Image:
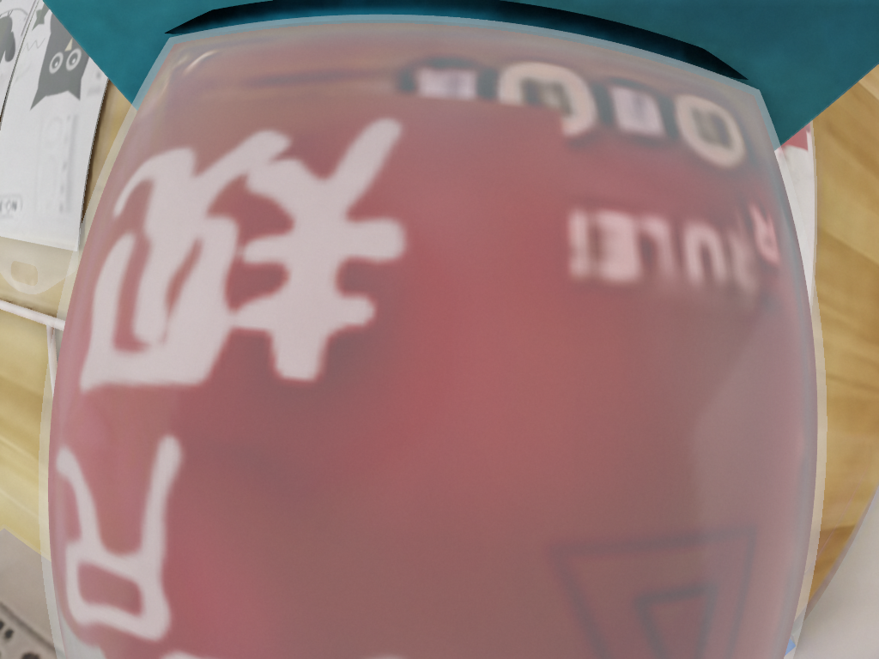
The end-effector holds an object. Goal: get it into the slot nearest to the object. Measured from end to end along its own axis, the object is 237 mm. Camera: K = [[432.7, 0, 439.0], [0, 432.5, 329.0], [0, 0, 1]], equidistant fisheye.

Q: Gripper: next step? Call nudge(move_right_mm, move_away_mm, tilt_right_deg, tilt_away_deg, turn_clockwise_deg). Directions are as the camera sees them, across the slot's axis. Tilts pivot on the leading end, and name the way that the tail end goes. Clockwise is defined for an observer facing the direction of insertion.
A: nudge(-1.6, 0.2, 0, 3, 0)
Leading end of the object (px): (472, 17)
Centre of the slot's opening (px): (459, 9)
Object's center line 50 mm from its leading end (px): (446, 469)
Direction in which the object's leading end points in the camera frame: [0.07, -0.97, 0.22]
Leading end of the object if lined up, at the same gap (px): (458, 17)
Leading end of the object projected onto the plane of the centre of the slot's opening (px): (472, 9)
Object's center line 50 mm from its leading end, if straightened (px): (441, 464)
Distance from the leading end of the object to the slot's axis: 0.0016 m
